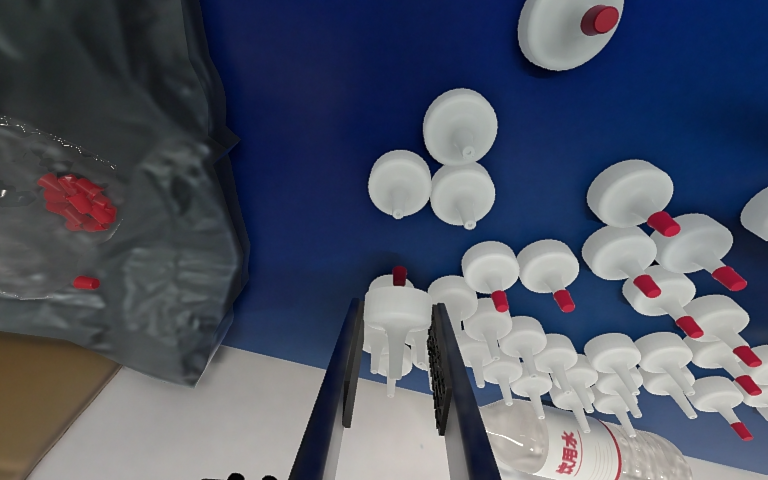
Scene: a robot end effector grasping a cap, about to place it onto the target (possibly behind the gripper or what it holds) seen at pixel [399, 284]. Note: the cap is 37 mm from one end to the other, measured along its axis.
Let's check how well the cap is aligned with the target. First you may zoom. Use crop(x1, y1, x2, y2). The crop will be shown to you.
crop(330, 230, 460, 360)
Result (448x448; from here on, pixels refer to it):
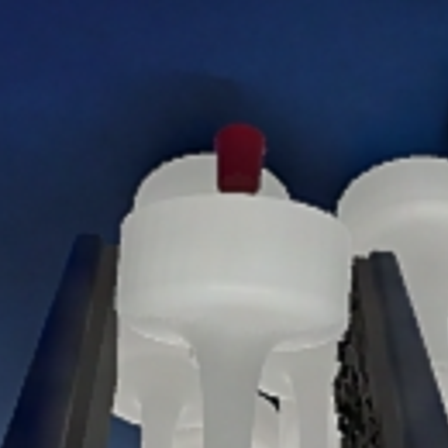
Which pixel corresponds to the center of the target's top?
(238,187)
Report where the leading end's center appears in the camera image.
(235,233)
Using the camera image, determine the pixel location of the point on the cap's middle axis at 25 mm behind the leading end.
(228,413)
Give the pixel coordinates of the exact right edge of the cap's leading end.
(350,238)
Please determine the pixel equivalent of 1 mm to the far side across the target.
4.7
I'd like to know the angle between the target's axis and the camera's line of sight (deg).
44°
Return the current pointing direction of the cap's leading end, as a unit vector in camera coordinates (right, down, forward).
[0.06, -0.87, 0.48]
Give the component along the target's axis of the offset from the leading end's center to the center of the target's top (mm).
10 mm
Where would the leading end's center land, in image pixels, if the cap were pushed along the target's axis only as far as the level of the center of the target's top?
(237,186)
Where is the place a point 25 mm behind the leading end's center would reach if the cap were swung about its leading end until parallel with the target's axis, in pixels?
(228,379)
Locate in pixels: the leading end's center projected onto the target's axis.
(236,234)
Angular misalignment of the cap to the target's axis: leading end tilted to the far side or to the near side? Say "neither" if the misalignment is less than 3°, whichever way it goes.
Near side
